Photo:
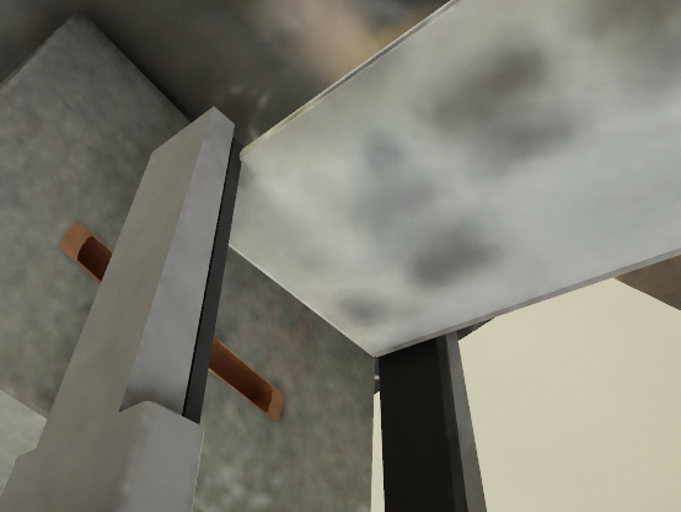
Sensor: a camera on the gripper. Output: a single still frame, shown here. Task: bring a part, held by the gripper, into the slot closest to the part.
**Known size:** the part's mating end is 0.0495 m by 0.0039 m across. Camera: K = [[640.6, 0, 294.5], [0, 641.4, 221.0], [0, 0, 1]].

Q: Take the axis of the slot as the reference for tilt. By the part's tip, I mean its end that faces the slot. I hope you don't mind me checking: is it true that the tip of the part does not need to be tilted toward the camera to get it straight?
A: No

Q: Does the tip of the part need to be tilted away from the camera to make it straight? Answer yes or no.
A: no

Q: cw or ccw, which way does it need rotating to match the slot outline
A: cw

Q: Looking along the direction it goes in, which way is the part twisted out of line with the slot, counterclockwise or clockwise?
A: It's twisted 3.0° counterclockwise out of line.

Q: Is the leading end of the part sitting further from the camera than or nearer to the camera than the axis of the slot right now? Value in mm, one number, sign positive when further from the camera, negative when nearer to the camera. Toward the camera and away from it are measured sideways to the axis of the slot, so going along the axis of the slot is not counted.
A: -4

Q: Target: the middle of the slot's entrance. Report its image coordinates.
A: (184, 331)

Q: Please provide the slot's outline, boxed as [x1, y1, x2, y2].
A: [80, 238, 271, 410]

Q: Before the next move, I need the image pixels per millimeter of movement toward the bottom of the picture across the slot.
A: 5.1

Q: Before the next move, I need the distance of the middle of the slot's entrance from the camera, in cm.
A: 13.0 cm

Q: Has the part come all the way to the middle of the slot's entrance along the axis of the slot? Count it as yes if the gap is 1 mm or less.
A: no

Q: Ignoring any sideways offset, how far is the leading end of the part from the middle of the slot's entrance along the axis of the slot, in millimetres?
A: 28 mm

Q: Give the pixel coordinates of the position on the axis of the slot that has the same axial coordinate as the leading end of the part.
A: (295, 277)

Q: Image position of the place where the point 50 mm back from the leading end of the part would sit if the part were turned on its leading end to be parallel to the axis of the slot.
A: (571, 143)

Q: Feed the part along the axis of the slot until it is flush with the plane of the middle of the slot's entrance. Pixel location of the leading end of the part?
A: (171, 339)
